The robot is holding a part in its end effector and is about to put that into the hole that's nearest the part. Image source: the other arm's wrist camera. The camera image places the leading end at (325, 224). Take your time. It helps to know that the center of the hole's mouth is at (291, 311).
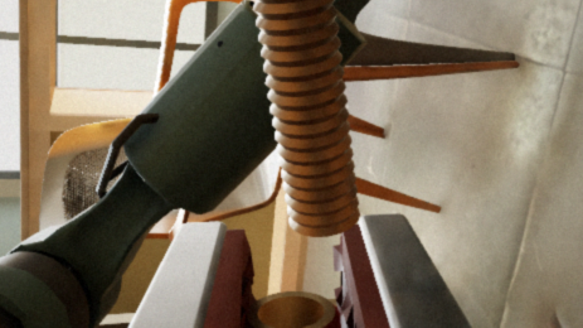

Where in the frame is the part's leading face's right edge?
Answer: (361, 219)
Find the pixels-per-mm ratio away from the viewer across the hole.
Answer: 5.0
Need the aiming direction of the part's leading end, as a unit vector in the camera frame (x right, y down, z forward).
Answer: [0.14, 0.89, 0.43]
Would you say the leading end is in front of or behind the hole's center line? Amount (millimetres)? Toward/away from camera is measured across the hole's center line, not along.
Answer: In front, 3.6 mm
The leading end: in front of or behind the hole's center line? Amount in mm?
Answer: In front, 3.6 mm
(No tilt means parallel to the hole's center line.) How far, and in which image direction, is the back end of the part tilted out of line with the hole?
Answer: 6° to the left
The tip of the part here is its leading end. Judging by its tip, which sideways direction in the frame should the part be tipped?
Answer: Left
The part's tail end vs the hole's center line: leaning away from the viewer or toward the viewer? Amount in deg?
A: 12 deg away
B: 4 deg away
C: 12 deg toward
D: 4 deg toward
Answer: C
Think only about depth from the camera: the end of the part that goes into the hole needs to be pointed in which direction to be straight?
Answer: Toward the camera
